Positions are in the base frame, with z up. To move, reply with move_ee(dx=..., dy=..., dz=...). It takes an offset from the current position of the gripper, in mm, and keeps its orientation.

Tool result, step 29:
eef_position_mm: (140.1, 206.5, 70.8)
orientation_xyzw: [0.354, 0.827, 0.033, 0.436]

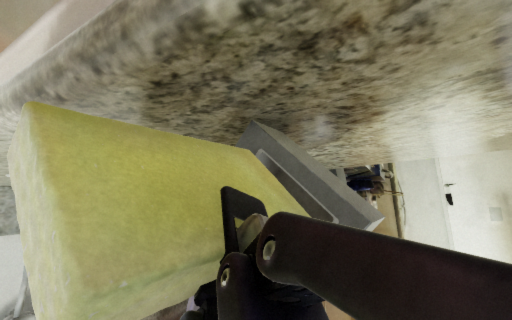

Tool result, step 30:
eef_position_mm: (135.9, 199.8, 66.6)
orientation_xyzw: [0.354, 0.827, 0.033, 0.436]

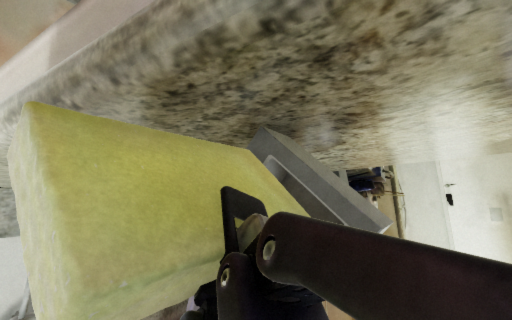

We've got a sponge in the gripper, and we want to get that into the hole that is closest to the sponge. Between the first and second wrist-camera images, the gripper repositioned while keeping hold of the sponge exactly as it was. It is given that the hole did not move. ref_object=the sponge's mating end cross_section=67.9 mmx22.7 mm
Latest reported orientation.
[0.354, 0.827, 0.033, 0.436]

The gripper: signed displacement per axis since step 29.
(-4.2, -6.7, -4.2)

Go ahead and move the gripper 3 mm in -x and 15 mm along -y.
move_ee(dx=-3.0, dy=-15.0, dz=0.0)
